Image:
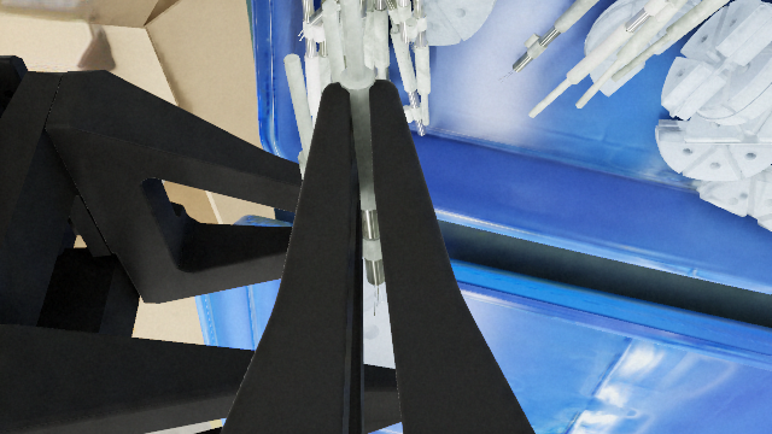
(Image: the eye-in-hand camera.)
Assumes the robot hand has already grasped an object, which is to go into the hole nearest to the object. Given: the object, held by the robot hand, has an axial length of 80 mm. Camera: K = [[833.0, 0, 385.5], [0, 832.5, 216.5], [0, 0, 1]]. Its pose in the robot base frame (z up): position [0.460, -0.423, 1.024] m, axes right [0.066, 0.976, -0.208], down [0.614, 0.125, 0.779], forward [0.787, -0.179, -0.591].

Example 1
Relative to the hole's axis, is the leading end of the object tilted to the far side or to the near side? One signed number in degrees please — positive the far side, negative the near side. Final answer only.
1.1
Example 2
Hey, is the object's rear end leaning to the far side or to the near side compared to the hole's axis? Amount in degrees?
near side, 1.1°
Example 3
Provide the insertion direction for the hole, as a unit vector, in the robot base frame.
[1.00, 0.00, 0.00]
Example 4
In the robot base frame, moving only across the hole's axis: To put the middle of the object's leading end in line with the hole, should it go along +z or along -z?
-z
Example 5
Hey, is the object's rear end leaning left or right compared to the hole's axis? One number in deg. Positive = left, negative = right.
-1.2
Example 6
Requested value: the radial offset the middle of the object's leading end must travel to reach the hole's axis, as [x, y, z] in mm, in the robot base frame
[0.0, -2.6, -2.1]
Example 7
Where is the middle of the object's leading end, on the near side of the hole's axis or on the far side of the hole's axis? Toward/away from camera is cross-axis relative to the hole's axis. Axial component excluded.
near side
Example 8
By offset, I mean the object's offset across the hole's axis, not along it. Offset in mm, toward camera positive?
2.8 mm
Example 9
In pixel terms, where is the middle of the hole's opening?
(370, 332)
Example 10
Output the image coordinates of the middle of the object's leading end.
(376, 310)
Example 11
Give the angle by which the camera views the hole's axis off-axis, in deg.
30.3°
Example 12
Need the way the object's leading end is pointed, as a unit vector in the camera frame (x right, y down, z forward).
[0.04, 0.60, 0.80]
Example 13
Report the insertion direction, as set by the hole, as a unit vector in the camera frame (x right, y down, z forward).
[0.07, 0.61, 0.79]
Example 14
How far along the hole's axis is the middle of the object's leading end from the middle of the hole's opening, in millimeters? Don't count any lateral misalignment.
12.4 mm
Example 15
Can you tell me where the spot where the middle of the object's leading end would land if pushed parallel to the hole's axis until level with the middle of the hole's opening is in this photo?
(380, 343)
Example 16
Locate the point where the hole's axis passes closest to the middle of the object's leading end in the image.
(364, 299)
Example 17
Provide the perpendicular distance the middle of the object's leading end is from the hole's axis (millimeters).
3.3 mm
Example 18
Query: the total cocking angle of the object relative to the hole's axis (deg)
1.6°
